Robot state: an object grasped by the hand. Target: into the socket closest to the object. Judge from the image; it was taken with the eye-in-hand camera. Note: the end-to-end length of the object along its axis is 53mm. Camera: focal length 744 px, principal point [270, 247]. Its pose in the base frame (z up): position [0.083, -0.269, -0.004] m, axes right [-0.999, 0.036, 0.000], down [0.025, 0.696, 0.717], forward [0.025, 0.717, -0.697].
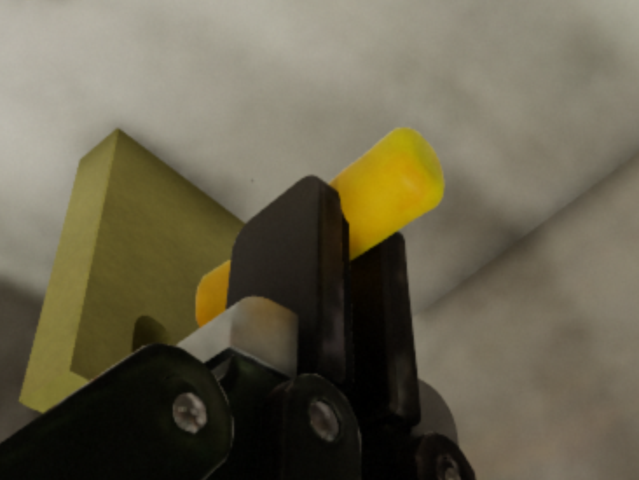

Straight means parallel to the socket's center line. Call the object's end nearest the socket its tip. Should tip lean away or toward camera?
toward
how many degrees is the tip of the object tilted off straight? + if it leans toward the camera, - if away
-5°
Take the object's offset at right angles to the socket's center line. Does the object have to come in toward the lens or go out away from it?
out
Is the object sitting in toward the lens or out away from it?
in
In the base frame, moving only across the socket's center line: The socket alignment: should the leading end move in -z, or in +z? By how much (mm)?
7.1 mm -z
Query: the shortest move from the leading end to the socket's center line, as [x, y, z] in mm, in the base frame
[-4.1, 4.8, -7.1]
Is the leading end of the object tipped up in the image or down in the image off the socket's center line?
Down
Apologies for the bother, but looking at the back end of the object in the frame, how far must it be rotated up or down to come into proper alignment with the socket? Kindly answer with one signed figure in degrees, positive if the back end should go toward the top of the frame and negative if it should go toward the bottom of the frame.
-3°
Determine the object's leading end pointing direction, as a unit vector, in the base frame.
[0.70, 0.72, -0.03]
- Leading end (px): [208, 316]
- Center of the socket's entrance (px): [153, 351]
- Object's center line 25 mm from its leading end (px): [299, 250]
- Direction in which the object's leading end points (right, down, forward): [-0.67, 0.50, 0.55]
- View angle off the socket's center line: 49 degrees
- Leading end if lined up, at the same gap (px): [232, 303]
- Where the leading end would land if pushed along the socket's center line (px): [126, 366]
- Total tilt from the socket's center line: 6 degrees
